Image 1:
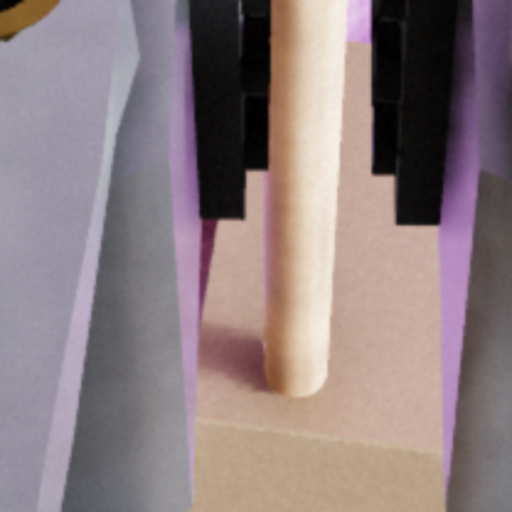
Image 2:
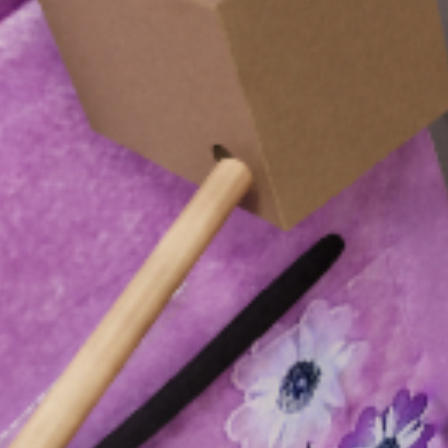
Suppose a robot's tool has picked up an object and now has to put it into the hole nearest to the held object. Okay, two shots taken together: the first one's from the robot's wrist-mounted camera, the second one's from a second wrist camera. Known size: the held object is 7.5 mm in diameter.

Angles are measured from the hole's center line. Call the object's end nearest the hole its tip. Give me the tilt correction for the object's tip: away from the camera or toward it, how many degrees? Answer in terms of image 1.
Toward the camera, 22°

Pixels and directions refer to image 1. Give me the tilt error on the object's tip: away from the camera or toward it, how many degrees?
Away from the camera, 22°

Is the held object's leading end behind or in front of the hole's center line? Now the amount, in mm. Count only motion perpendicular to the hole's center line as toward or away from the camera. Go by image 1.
In front, 5.1 mm

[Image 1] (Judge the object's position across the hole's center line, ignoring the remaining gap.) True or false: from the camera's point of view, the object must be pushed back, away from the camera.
True

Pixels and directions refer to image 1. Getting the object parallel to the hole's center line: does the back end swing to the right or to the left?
Right

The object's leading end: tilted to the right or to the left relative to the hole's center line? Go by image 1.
Right

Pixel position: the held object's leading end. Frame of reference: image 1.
(295, 370)

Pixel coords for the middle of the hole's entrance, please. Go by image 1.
(296, 347)

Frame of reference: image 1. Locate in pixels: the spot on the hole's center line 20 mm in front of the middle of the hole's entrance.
(311, 228)

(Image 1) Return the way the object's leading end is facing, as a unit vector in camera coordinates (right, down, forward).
[-0.06, 0.28, 0.96]

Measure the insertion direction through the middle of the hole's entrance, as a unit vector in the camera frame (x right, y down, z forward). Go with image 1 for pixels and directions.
[-0.13, 0.61, 0.78]

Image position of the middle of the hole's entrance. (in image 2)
(225, 161)

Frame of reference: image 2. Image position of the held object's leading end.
(236, 171)

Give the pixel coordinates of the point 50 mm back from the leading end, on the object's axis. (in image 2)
(102, 357)

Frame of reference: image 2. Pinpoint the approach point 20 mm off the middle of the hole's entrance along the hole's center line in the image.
(148, 216)

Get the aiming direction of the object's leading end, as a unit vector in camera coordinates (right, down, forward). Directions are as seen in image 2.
[0.50, -0.69, 0.52]

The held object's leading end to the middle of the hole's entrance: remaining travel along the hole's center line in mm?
1.2 mm

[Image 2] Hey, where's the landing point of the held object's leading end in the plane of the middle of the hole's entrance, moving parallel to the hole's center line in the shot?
(241, 168)

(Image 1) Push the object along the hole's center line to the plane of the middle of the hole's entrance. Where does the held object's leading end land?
(295, 377)

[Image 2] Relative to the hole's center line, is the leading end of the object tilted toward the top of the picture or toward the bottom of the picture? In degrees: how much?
Up, 14°

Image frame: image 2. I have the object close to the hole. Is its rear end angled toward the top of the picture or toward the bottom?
Bottom
